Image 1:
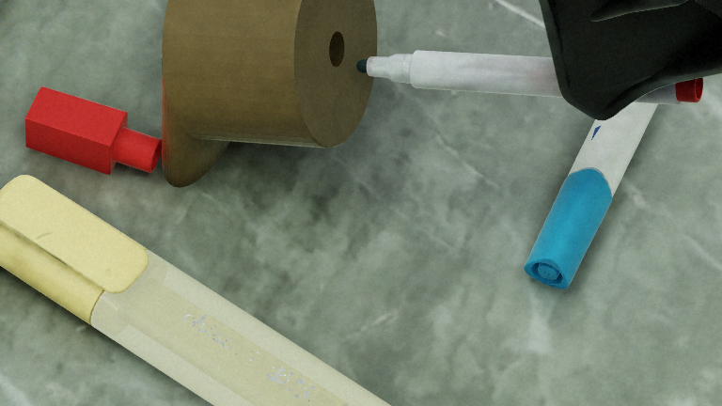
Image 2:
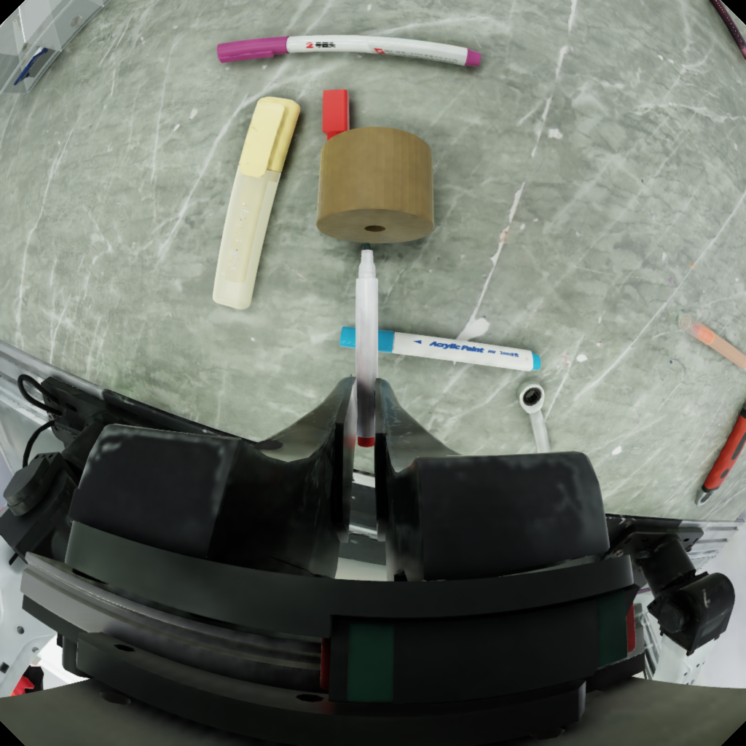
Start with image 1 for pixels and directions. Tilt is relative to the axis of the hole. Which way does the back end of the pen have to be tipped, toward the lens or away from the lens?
Toward the lens
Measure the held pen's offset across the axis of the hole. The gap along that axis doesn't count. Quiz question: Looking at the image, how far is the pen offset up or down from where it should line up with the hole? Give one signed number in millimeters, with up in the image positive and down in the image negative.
-3.7 mm
